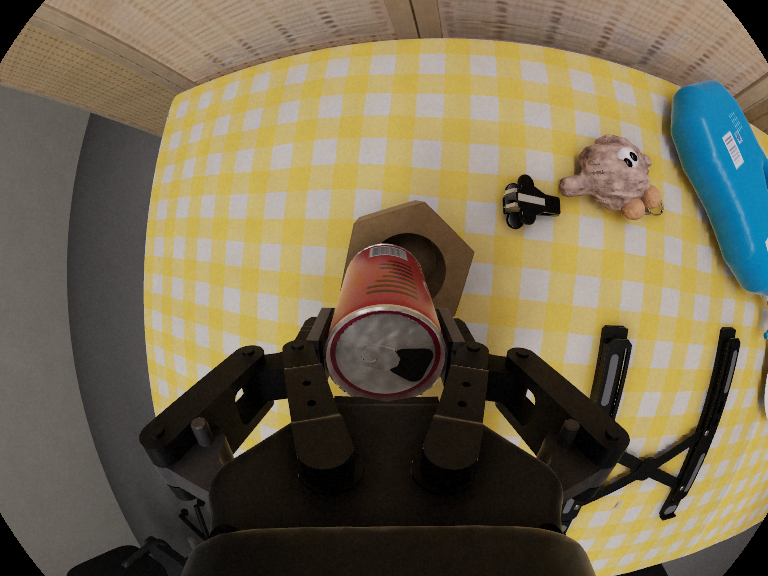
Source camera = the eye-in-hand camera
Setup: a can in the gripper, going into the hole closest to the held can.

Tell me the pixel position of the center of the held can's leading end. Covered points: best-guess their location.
(384,280)
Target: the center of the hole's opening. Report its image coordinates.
(407,272)
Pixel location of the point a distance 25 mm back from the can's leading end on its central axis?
(384,297)
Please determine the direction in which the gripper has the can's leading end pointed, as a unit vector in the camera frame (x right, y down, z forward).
[0.00, -0.41, 0.91]
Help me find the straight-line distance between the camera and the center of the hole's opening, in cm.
20.5 cm
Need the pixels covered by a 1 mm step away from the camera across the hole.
1.4
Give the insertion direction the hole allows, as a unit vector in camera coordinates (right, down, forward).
[-0.01, -0.30, 0.95]
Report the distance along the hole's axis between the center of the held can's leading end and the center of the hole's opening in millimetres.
Hard to tell from this far: about 0 to 17 mm. A closer look would settle it.
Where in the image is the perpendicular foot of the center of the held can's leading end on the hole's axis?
(408,274)
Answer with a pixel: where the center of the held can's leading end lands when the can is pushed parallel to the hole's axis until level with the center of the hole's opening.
(384,277)
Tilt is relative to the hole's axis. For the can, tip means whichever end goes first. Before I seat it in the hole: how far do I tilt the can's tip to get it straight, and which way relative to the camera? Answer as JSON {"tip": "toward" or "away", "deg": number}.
{"tip": "away", "deg": 6}
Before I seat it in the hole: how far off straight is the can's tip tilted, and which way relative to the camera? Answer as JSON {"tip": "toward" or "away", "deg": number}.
{"tip": "toward", "deg": 6}
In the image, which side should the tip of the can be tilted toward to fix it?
Left
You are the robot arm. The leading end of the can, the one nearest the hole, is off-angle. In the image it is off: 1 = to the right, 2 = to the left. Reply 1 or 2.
1
